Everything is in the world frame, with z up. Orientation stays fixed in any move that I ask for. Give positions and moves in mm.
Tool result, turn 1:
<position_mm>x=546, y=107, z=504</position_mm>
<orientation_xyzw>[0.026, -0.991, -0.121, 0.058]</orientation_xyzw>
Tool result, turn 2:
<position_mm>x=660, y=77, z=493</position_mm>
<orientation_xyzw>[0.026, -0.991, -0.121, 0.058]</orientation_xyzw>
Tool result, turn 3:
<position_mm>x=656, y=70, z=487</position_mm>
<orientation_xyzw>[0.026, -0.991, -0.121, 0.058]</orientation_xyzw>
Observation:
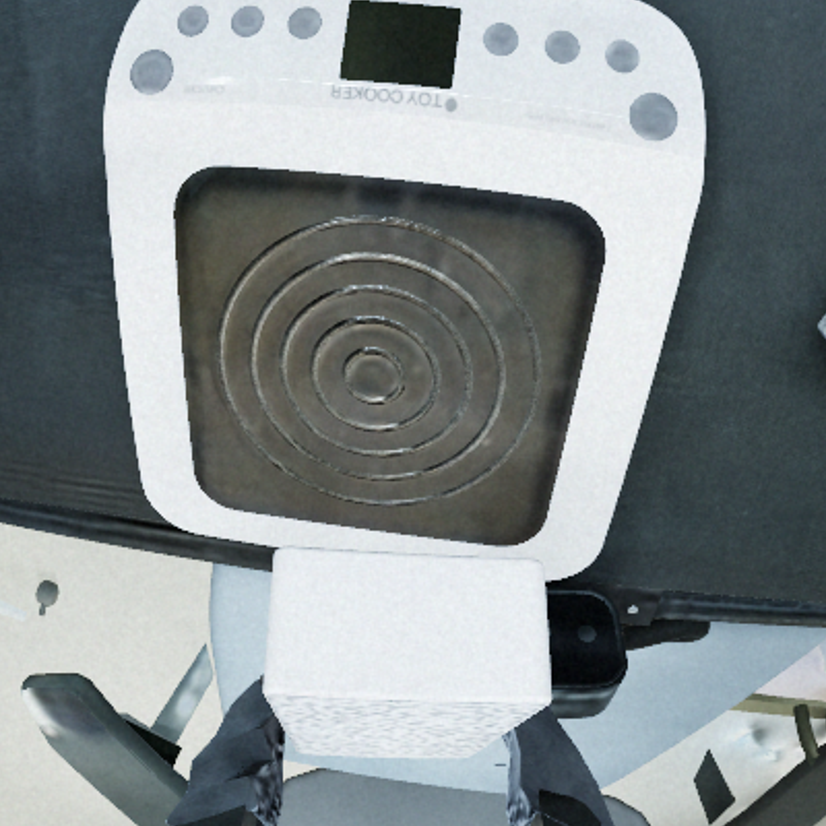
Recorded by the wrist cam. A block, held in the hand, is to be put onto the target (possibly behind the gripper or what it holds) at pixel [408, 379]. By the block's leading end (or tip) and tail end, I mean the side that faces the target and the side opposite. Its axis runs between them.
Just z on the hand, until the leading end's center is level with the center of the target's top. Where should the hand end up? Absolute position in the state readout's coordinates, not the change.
x=656, y=70, z=397
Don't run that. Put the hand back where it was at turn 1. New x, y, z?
x=546, y=107, z=504
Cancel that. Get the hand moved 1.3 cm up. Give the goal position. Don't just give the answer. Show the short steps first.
Now at x=656, y=70, z=487
Move by x=0, y=0, z=13
x: 656 + 0 = 656
y: 70 + 0 = 70
z: 487 + 13 = 500
Answer: x=656, y=70, z=500
